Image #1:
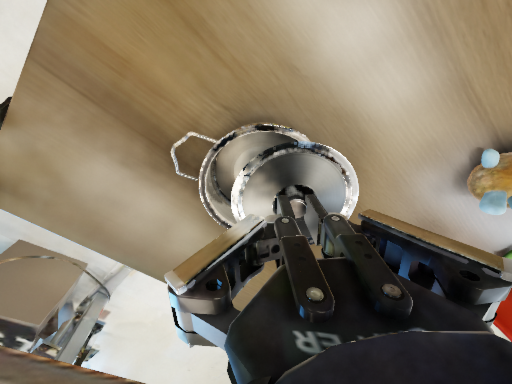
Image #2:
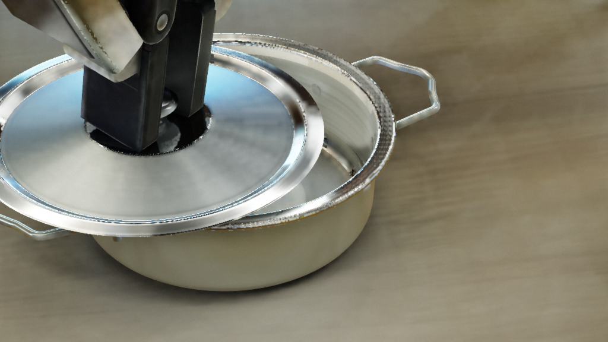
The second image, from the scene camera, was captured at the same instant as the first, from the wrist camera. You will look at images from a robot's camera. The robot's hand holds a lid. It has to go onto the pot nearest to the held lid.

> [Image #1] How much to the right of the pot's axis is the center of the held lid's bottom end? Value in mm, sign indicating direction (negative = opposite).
20.4

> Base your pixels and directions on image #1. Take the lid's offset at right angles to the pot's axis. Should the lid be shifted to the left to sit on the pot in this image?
Yes

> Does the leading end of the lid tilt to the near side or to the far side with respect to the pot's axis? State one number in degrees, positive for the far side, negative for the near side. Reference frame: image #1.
0

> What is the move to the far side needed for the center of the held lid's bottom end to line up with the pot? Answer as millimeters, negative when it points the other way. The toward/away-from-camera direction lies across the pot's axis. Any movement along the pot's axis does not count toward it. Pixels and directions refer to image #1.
-15.0

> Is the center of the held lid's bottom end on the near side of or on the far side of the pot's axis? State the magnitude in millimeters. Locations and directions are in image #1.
15.0 mm to the far side

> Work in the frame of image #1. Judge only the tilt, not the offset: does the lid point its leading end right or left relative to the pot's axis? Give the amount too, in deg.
1° right

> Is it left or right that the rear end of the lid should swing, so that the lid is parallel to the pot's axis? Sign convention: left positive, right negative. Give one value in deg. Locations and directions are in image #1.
-1

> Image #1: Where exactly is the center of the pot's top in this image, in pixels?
(263, 189)

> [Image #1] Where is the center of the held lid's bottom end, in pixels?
(293, 201)

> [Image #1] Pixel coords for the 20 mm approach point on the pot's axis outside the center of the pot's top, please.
(265, 203)

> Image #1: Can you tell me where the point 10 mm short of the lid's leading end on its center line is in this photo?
(296, 208)

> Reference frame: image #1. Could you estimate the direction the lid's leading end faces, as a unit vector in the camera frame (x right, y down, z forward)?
[-0.03, -0.52, 0.85]

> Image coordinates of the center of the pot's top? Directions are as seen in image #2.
(226, 117)

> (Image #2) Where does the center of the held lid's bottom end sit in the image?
(148, 132)

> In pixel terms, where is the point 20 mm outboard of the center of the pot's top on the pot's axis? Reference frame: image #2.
(225, 59)

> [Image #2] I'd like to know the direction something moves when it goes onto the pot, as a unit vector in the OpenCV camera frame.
[-0.03, 0.80, 0.60]

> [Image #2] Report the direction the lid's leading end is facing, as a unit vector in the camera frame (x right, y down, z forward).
[-0.03, 0.81, 0.58]

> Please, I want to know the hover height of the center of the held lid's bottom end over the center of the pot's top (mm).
4.2

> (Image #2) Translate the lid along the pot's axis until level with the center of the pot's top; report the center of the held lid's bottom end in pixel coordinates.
(149, 144)

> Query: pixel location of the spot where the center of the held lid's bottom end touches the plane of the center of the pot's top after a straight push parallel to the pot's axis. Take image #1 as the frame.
(292, 198)

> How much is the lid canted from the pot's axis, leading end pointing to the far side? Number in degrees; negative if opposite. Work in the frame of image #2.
-1
